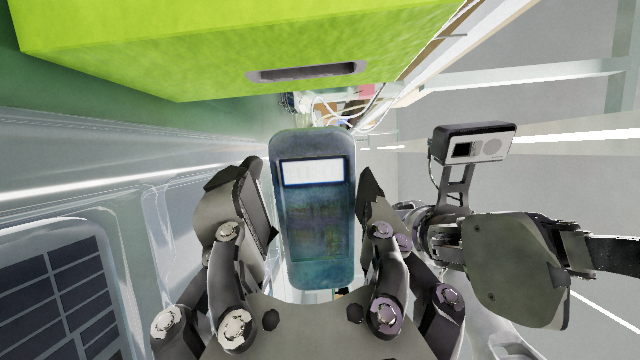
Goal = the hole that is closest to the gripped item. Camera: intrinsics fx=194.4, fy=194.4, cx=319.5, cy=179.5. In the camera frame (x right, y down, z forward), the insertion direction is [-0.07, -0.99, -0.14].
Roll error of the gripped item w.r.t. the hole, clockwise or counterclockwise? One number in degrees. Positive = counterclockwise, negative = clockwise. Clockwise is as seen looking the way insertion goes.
-4

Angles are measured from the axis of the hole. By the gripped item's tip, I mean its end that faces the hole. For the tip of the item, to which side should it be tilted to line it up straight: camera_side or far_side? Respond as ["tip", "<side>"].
["tip", "far_side"]

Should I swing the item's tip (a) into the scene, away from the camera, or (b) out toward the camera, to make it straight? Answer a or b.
a

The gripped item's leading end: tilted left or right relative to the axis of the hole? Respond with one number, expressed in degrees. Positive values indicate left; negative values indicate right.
0

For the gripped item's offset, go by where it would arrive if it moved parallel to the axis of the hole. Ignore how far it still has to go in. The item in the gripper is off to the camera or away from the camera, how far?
Away from the camera, 3 mm.

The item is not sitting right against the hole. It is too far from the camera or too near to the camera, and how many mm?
Too far from the camera, by 3 mm.
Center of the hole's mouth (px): (305, 72)
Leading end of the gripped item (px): (310, 127)
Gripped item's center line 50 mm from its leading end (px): (315, 202)
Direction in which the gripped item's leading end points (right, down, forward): [-0.06, -0.93, -0.37]
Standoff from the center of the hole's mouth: 29 mm
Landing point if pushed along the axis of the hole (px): (306, 75)
